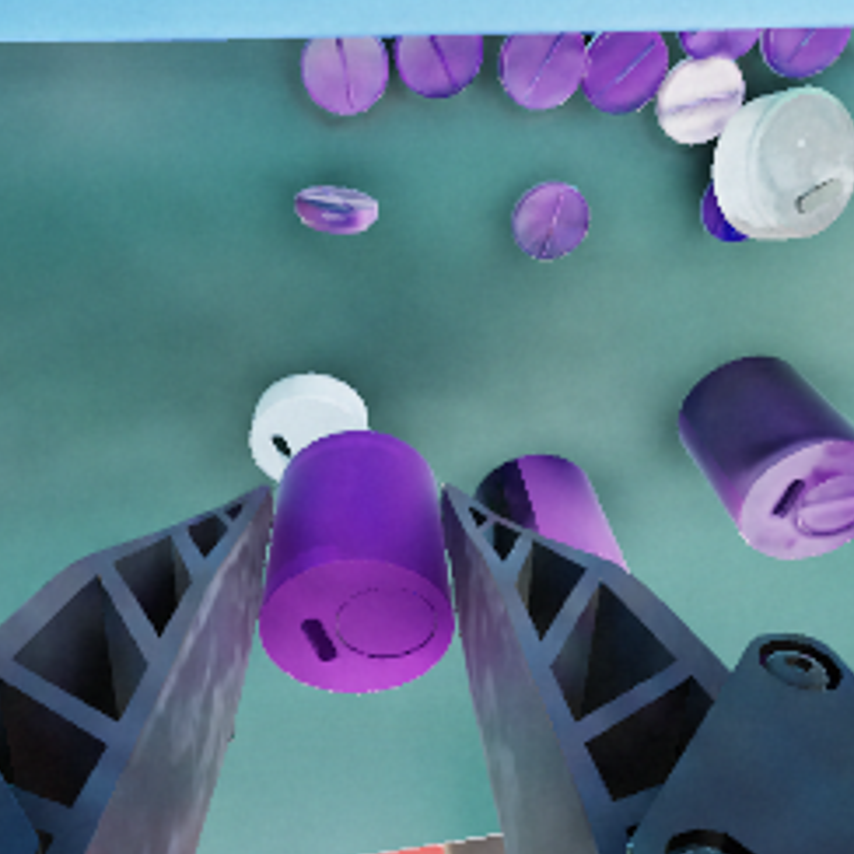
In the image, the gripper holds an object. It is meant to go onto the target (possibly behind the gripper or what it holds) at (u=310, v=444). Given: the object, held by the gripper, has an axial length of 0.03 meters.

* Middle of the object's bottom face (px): [358, 494]
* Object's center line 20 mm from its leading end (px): [357, 578]
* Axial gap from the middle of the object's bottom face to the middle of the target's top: 18.1 mm
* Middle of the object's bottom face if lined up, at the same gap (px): [306, 505]
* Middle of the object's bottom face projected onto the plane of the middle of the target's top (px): [356, 434]

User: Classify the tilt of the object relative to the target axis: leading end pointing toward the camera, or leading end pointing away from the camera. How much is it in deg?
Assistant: 0 deg

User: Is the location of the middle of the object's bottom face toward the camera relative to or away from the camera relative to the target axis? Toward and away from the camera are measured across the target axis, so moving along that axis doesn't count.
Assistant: Toward
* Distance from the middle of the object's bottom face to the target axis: 9.3 mm
